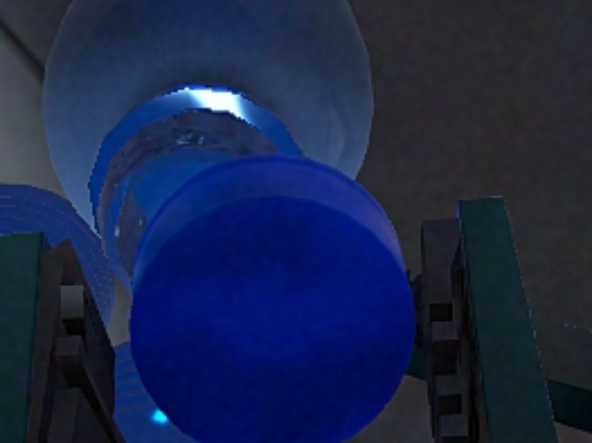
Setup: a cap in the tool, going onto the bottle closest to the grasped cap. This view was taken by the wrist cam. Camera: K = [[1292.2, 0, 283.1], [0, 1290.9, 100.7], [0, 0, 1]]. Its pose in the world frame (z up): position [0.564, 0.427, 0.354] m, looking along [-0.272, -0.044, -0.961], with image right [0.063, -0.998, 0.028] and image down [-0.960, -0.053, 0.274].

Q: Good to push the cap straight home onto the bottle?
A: No. Move the cap 9 mm left and 6 mm farther from the camera. Then slide it straight on.

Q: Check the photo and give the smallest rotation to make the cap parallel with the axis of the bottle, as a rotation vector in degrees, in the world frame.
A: [-1, 0, 0]

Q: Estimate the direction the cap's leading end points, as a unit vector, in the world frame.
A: [0.00, 0.02, -1.00]

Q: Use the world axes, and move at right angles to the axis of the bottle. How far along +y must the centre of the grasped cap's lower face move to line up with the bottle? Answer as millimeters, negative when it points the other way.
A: 8

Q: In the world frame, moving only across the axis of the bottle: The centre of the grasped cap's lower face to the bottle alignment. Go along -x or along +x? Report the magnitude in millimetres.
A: 7 mm -x
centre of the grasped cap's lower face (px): [269, 281]
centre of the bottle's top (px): [197, 236]
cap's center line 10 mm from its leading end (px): [272, 323]
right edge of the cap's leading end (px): [404, 284]
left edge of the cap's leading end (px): [132, 279]
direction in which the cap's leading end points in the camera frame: [-0.04, -0.28, 0.96]
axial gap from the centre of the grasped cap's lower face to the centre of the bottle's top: 29 mm
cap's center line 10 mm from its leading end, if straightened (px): [270, 322]
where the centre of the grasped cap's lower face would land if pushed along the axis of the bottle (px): [265, 191]
